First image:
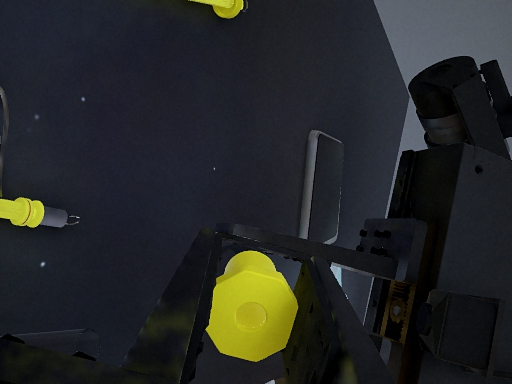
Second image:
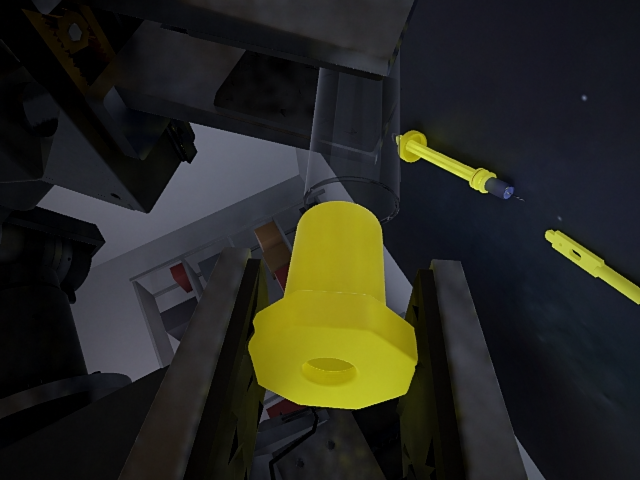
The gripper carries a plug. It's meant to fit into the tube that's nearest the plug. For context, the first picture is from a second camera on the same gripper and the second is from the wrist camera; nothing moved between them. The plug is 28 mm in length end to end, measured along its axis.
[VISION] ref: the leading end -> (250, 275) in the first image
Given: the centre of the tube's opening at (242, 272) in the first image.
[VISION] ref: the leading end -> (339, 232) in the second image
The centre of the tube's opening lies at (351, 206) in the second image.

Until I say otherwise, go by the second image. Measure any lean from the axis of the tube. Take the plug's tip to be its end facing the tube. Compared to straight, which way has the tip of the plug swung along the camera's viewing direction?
Away from the camera
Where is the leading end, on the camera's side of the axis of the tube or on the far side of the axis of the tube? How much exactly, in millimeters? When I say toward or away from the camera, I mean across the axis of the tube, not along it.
0 mm
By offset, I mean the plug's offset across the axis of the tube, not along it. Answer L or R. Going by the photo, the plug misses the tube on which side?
L
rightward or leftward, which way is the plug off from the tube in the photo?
leftward
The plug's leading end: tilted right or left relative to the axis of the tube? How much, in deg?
left, 0.5 degrees
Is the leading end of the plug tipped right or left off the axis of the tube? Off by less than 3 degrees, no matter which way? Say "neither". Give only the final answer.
neither
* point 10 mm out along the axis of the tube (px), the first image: (245, 273)
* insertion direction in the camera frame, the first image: [-0.12, 0.13, 0.99]
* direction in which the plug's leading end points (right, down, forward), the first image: [-0.02, -0.20, 0.98]
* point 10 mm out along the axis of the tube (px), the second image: (347, 253)
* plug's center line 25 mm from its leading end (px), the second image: (330, 350)
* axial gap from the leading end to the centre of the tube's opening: 6 mm
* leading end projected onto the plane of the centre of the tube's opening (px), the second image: (341, 206)
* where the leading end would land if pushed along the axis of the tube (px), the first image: (248, 274)
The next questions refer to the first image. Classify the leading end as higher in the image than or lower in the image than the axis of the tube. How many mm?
lower, 1 mm
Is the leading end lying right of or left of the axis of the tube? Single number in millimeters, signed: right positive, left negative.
2
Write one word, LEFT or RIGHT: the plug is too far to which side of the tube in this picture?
RIGHT
